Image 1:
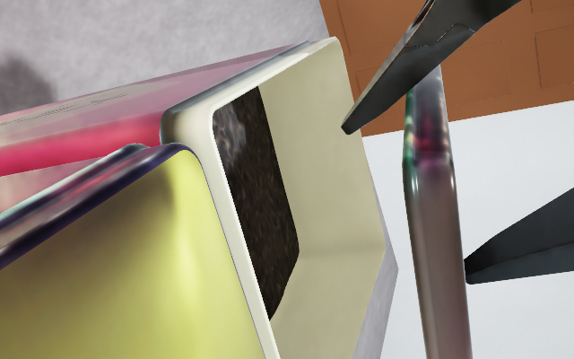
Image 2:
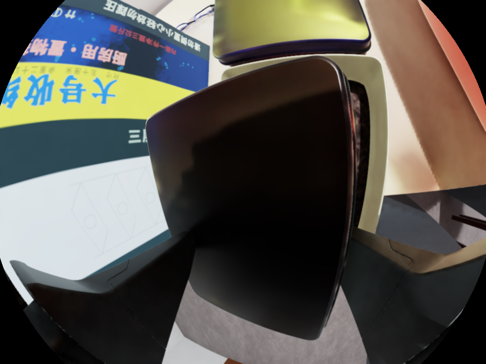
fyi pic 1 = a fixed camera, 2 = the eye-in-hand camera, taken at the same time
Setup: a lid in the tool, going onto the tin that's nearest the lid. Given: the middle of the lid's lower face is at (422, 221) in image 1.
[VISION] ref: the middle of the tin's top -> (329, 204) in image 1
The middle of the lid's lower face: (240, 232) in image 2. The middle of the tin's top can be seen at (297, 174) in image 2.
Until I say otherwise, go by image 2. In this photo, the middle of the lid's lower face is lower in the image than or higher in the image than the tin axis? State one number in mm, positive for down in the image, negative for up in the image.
25
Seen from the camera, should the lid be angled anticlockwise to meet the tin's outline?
No
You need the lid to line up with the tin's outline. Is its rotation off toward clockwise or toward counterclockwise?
It's off toward counterclockwise.
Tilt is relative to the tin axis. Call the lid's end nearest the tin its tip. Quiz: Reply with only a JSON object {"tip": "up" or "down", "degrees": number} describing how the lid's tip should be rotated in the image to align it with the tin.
{"tip": "down", "degrees": 5}
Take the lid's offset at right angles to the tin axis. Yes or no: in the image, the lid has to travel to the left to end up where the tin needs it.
No
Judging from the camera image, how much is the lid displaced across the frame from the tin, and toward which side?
19 mm toward the left
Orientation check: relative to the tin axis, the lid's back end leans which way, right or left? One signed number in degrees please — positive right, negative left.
-4
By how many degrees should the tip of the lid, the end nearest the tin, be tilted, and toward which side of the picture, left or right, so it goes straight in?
4° to the left
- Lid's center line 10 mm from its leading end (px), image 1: (452, 219)
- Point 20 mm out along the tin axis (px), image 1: (393, 195)
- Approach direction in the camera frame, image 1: [-0.92, 0.14, 0.36]
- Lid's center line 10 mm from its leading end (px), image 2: (228, 244)
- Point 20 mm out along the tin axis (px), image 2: (288, 182)
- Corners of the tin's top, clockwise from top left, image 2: (219, 69), (382, 55), (357, 282), (226, 254)
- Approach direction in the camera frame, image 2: [0.47, -0.21, 0.86]
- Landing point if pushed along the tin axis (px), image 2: (259, 214)
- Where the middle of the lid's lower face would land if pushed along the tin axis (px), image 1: (358, 229)
